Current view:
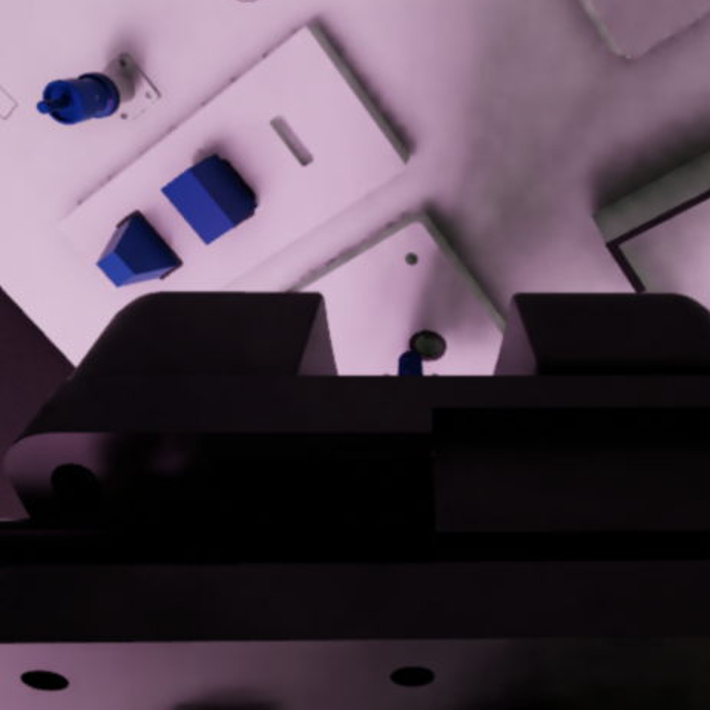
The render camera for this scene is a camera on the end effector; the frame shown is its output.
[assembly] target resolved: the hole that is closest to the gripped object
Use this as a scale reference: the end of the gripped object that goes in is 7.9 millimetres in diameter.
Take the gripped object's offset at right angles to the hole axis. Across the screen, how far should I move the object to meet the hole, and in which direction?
4.6 mm to the right
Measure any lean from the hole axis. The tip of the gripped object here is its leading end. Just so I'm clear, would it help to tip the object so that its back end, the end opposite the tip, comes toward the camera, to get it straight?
No
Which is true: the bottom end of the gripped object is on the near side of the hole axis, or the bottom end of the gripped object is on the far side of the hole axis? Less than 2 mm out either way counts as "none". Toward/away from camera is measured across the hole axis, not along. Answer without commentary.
Far side
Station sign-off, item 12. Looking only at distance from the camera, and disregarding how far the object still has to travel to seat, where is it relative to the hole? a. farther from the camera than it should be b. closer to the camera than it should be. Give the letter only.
a
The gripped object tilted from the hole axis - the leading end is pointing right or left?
Left
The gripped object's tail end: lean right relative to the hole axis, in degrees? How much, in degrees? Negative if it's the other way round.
7
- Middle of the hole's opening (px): (427, 346)
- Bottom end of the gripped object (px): (410, 361)
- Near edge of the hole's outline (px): (430, 335)
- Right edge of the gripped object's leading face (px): (422, 363)
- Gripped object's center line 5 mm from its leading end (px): (410, 369)
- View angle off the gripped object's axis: 28 deg
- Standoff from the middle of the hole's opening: 4.0 mm
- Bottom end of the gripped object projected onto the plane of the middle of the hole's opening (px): (412, 353)
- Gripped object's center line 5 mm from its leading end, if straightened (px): (407, 371)
